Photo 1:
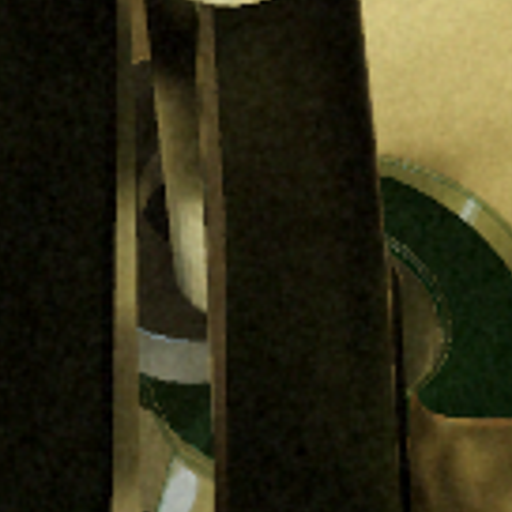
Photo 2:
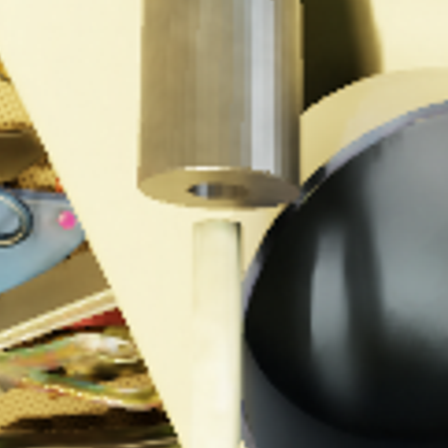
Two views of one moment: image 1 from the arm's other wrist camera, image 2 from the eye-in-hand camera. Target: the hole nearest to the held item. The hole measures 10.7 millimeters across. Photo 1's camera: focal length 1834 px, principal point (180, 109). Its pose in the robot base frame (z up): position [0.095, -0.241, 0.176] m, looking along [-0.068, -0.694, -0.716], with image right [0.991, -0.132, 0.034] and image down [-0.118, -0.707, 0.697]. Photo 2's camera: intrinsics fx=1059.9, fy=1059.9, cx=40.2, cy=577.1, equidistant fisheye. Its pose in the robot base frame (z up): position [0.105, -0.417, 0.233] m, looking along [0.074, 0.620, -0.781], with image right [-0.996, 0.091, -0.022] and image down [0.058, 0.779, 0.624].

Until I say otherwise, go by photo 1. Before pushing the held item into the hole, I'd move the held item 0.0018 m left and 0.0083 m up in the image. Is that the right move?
Yes. It's already straight, so go ahead.
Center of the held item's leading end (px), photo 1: (222, 270)
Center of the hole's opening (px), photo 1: (198, 192)
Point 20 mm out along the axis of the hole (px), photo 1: (204, 144)
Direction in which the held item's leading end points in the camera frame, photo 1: [0.02, 0.27, 0.96]
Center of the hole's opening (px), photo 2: (219, 191)
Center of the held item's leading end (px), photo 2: (217, 223)
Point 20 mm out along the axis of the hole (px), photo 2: (216, 308)
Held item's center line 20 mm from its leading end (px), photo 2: (216, 348)
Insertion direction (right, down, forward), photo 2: [0.04, -0.99, -0.11]
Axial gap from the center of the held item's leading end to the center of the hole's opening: 0.0075 m
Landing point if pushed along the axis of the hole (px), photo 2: (218, 177)
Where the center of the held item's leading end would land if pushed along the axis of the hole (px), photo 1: (219, 283)

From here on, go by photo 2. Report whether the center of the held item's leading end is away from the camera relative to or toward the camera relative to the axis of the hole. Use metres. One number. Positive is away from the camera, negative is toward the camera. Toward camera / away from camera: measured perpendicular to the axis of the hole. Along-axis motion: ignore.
-0.0085

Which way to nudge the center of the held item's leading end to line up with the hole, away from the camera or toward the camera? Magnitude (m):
Away, 0.0085 m
